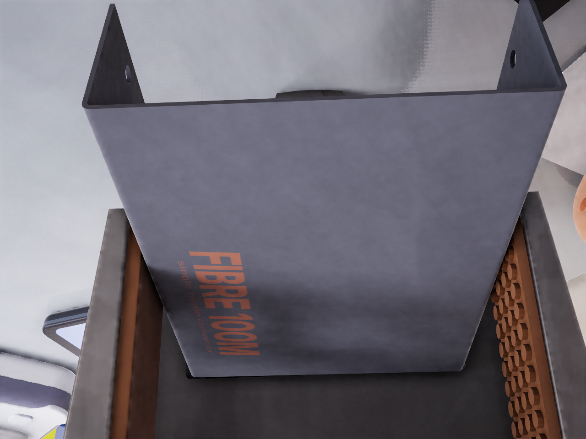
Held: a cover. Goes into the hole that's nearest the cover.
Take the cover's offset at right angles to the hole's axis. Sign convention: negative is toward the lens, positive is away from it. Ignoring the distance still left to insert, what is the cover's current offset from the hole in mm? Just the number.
-4

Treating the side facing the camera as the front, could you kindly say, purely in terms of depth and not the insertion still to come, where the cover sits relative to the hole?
In front of it

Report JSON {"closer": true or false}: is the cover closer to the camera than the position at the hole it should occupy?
{"closer": true}
